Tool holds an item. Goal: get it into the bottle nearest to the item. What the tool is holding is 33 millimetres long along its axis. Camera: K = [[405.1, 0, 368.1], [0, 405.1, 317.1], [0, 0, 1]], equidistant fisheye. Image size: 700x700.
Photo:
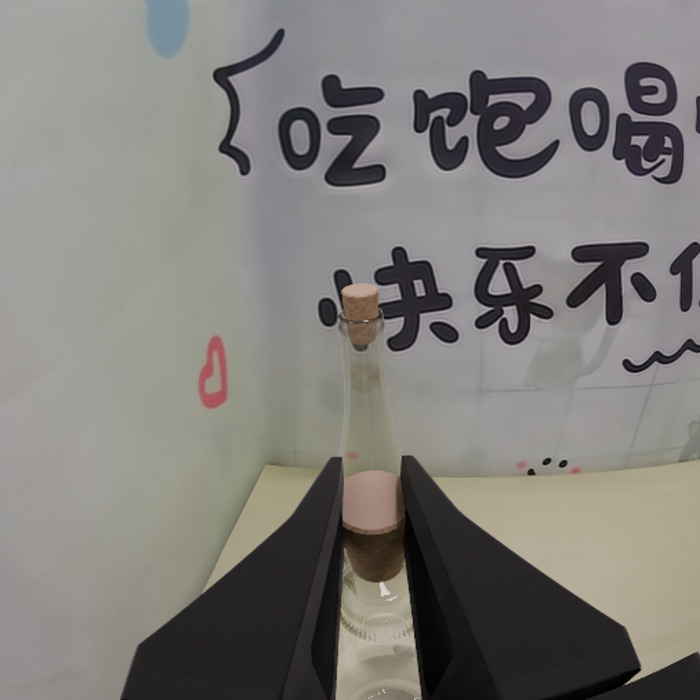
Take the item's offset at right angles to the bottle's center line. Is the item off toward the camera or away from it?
away
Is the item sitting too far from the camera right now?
Yes
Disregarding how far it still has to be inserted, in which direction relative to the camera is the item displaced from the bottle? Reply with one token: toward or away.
away
